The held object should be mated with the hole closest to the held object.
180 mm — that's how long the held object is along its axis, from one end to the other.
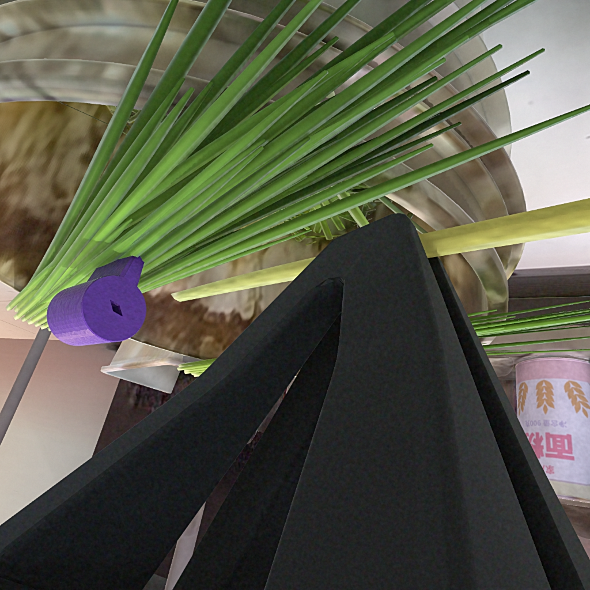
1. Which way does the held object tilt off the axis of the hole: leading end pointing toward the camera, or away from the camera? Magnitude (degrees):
11° away

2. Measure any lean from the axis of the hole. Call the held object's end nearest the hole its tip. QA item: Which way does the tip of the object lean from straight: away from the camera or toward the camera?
The tip leans 11° away from the camera.

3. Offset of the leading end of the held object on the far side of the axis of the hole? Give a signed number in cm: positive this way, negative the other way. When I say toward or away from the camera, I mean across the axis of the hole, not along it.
+0.3

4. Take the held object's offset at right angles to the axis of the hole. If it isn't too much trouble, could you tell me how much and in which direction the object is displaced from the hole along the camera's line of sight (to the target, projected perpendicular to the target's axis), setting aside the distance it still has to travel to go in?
3 mm away from the camera
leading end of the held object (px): (174, 298)
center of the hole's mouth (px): (116, 308)
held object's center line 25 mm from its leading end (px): (210, 291)
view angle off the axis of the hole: 28°
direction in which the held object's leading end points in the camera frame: [-0.63, 0.08, 0.77]
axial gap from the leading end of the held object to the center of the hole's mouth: 3.2 cm
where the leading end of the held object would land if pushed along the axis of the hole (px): (124, 308)
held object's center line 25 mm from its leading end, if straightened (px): (224, 287)
